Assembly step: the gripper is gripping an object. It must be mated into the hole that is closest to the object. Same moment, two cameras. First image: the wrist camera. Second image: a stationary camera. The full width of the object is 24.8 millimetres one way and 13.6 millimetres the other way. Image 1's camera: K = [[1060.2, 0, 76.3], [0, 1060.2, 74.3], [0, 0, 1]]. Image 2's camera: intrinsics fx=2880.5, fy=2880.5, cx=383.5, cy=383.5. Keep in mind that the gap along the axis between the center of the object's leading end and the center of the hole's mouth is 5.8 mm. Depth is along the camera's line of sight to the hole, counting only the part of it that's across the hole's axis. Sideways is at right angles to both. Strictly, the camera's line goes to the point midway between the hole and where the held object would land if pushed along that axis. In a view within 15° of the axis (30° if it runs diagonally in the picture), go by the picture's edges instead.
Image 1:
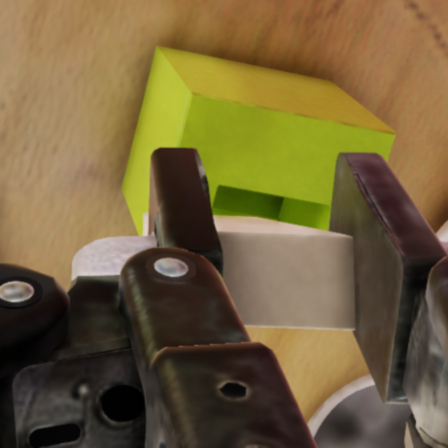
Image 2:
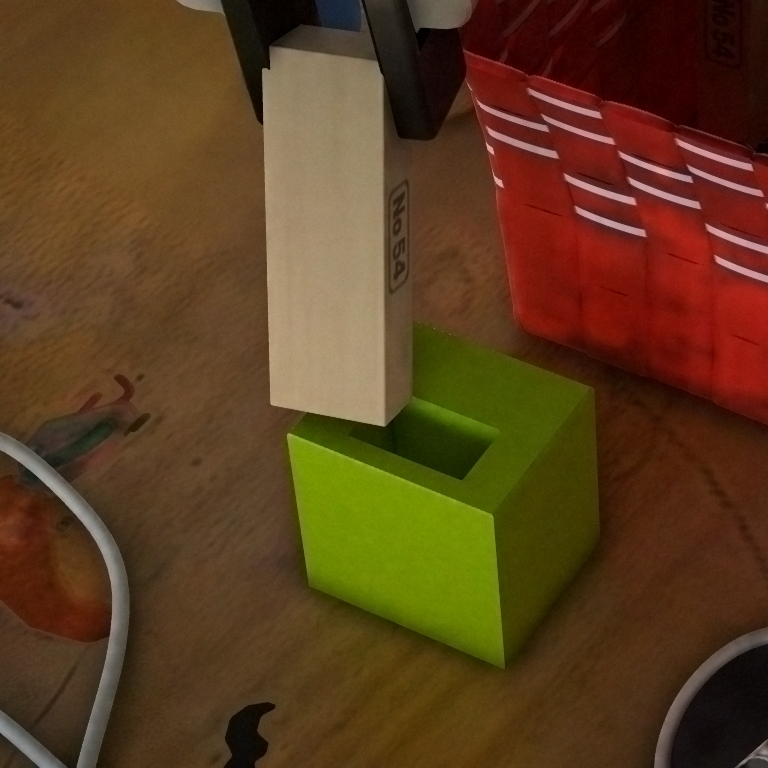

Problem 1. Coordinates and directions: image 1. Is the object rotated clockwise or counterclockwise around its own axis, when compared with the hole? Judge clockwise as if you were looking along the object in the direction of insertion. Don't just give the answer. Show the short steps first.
Across its leading end, its midline runs from [198, 278] to [199, 214]
Matched to the hole, that would run from [193, 277] to [204, 215]
So it's rolled about 9° counterclockwise
Answer: counterclockwise

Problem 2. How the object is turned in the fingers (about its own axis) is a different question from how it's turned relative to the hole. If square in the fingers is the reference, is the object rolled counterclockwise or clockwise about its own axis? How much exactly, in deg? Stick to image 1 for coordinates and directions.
1° clockwise

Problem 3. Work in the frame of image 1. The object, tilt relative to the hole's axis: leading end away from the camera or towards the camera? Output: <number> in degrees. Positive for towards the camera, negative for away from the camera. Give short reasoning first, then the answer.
Leading end at [199, 246]
50 mm back along its center line: [244, 266]
If it were straight, that would be at [257, 363]
The difference has a component of 81.9 px towards the camera
At about 5.26 px/mm, that's 81.9 / 5.26 = 15.6 mm
Its rear end leans asin(15.6 / 50) = 18° that way, so its leading end points away from the camera
Answer: -18

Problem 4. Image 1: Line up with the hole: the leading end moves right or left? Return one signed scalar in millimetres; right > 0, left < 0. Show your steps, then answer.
Leading end at [199, 246], hole at [265, 226]
Gap along the axis ≈ 5.8 mm
Pushed straight in, it lands at [193, 235]
Its miss has a component of 66.8 px left
Scale that way ≈ 4.5 px/mm
Offset = 66.8 / 4.5 = 14.8 mm
Answer: 14.8
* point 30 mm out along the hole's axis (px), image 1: [305, 285]
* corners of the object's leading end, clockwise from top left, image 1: [143, 212], [256, 216], [255, 280], [140, 275]
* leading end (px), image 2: [341, 402]
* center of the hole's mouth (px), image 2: [424, 432]
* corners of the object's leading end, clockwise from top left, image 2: [269, 405], [299, 378], [413, 399], [385, 427]
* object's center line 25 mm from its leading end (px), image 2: [340, 285]
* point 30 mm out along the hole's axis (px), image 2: [413, 322]
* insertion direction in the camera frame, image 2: [0.08, 0.71, 0.70]
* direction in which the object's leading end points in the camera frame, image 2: [0.01, 0.90, 0.43]
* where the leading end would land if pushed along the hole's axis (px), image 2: [344, 423]
